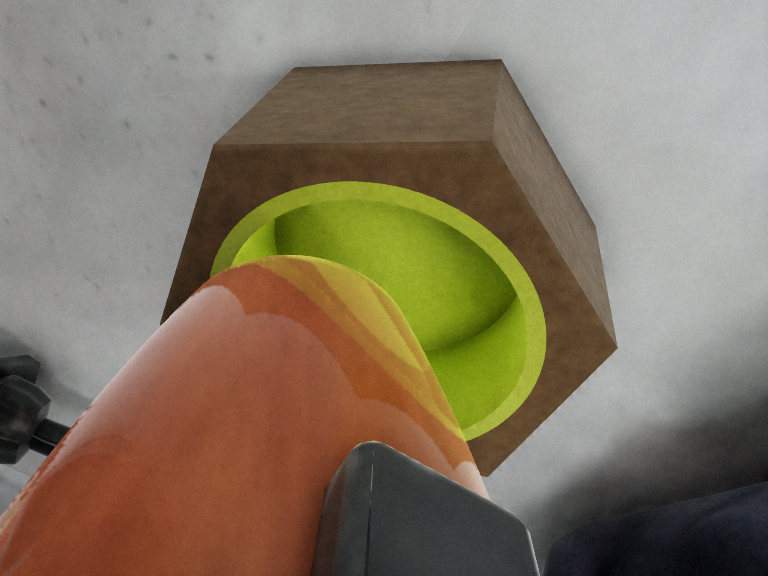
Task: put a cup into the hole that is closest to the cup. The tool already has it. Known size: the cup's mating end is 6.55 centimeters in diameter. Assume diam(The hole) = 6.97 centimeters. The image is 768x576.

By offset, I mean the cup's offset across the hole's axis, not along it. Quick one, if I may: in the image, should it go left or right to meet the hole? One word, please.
right

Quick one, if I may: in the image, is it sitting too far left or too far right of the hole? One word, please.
left

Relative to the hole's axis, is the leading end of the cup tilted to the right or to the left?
Left

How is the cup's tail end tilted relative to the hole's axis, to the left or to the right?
Right
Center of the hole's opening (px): [370, 337]
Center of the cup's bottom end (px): [297, 349]
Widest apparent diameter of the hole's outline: 310 px
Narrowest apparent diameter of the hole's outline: 233 px
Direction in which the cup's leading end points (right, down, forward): [-0.02, -0.59, 0.81]
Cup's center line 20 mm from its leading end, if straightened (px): [265, 418]
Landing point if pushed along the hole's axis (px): [311, 318]
